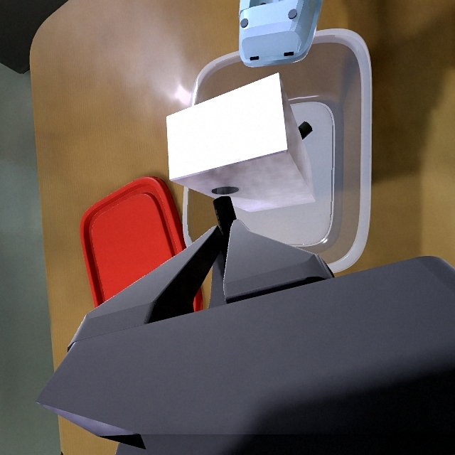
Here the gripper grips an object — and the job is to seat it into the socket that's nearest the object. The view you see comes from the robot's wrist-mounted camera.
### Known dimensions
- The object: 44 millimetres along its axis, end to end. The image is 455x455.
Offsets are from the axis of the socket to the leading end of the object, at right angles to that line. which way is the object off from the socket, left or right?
left
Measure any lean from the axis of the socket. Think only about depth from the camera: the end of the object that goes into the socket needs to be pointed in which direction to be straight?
Toward the camera
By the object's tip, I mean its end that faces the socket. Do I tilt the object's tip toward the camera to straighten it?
Yes.
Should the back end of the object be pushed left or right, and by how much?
Left, 10.9°
